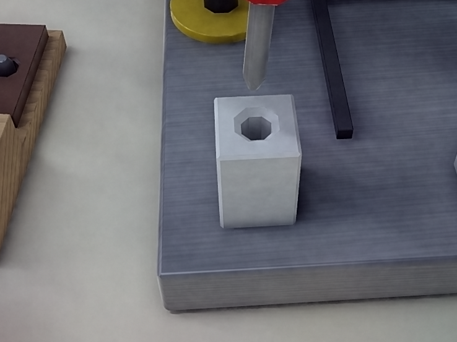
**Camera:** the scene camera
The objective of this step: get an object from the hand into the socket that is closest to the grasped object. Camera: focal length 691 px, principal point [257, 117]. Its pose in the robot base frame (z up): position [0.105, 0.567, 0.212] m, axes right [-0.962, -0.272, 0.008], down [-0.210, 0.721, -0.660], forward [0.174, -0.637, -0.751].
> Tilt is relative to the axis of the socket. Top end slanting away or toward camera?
away

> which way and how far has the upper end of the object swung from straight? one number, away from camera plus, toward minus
+2.4°

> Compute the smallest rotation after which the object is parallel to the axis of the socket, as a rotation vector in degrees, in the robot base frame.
[-3, 4, 0]

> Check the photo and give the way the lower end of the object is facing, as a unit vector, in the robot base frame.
[0.06, 0.06, -1.00]

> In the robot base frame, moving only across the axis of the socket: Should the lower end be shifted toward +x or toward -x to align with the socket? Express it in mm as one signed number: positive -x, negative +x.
1

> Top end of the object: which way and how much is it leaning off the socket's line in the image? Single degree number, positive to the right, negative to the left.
4.3°

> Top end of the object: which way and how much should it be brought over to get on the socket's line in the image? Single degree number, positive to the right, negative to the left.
-4.3°

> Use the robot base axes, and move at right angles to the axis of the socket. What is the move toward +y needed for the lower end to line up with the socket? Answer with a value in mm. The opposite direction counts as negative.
-1

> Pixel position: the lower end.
[252, 88]

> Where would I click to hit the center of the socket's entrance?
[256, 123]

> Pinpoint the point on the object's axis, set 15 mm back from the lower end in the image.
[257, 45]

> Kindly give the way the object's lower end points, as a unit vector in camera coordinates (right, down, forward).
[-0.08, 0.69, 0.72]

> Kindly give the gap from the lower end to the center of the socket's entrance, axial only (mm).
16

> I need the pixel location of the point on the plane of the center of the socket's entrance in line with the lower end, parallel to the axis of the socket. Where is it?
[252, 126]

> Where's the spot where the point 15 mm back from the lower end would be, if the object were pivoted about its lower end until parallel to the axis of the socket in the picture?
[253, 47]
